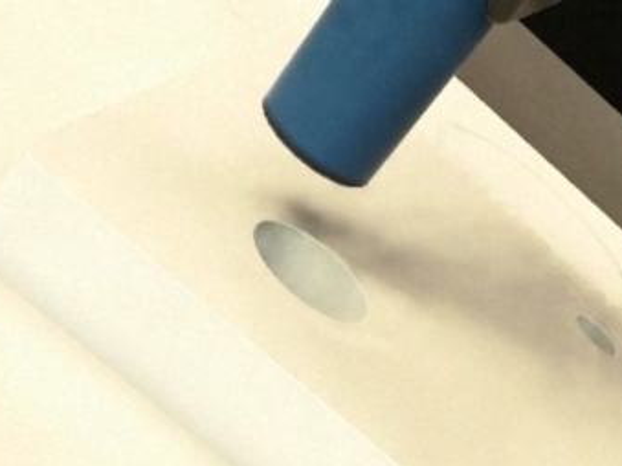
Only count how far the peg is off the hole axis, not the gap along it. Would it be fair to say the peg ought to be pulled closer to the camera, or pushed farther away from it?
pulled

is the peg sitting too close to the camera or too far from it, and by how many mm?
too far from the camera, 4 mm

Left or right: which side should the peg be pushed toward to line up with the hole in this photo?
right

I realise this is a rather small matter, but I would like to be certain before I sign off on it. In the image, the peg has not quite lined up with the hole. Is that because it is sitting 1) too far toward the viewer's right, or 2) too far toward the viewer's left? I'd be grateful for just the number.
2
